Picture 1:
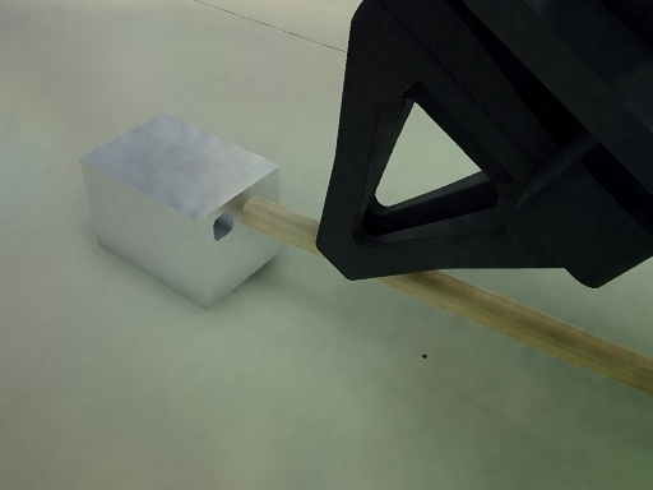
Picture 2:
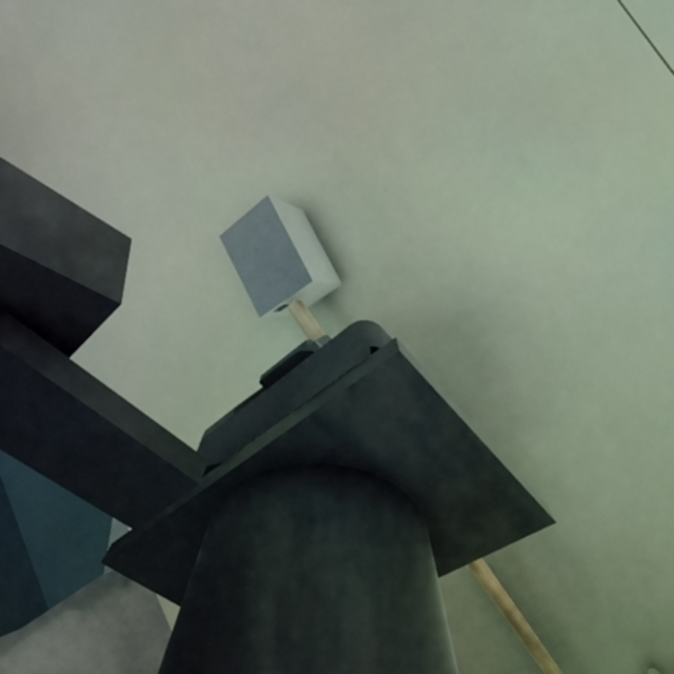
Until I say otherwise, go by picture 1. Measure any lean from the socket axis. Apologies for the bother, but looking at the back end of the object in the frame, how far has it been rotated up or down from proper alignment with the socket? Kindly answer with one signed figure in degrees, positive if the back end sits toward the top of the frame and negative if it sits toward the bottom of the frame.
+4°
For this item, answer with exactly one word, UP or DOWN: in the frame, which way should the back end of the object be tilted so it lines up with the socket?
DOWN
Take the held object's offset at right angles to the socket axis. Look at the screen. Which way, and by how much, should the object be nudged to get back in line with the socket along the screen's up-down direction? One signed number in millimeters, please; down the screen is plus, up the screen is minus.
+7.5 mm
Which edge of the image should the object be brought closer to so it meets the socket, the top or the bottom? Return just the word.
bottom
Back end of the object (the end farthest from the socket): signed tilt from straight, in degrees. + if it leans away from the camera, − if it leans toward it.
7°
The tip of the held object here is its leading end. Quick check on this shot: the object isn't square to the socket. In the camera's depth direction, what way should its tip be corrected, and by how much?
Away from the camera, 7°
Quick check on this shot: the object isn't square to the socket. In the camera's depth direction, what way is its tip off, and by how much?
Toward the camera, 7°
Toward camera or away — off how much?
4.2 mm away from the camera.
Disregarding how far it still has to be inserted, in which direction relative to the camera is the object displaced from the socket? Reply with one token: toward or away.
away
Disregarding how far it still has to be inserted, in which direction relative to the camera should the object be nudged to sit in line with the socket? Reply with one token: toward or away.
toward
